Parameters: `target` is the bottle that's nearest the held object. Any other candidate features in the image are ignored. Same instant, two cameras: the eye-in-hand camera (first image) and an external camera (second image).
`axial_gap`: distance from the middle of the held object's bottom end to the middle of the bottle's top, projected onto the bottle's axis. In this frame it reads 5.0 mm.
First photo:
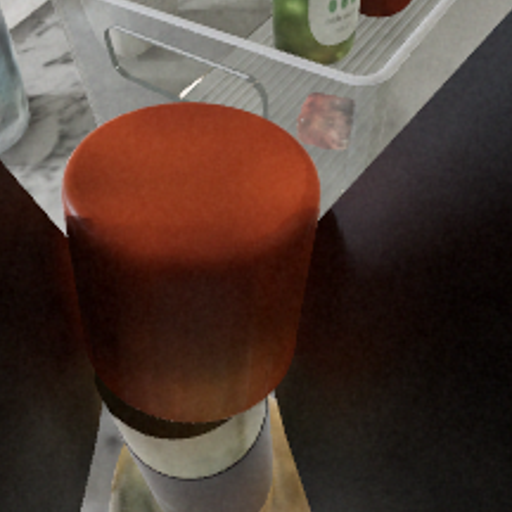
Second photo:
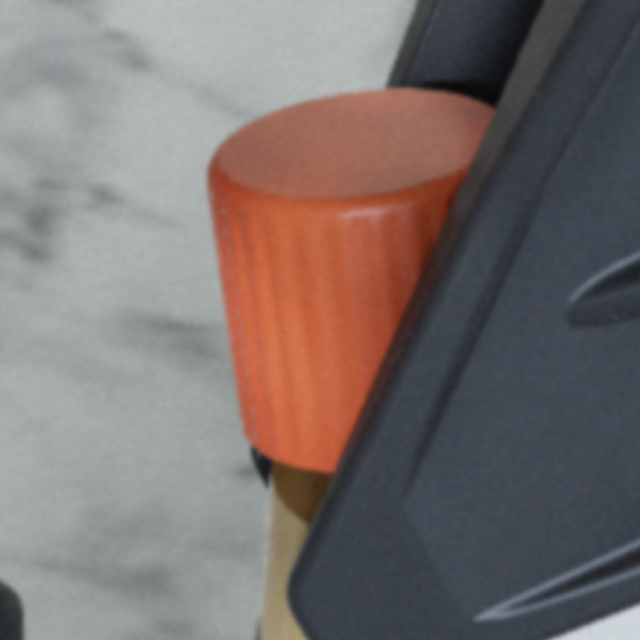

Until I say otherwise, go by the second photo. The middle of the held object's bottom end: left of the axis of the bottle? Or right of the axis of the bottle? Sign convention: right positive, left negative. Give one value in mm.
-1.0
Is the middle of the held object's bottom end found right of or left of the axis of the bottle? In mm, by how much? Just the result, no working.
Left, 1.0 mm
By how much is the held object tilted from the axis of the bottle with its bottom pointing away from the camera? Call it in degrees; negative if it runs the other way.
-6
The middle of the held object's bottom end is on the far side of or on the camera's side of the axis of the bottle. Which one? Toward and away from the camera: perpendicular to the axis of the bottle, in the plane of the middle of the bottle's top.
Far side
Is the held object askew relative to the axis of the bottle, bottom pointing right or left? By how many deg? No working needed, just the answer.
Right, 11°
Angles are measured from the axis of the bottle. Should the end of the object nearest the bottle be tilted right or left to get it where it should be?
left
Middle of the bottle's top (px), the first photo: (174, 344)
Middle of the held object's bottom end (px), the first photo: (187, 318)
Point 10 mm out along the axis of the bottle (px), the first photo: (161, 302)
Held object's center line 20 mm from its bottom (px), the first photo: (189, 180)
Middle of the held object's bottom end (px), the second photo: (397, 406)
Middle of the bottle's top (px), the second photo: (405, 477)
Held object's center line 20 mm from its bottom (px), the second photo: (362, 165)
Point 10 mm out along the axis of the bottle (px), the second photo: (413, 365)
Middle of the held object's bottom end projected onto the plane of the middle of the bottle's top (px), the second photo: (393, 462)
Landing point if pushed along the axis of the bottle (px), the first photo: (192, 338)
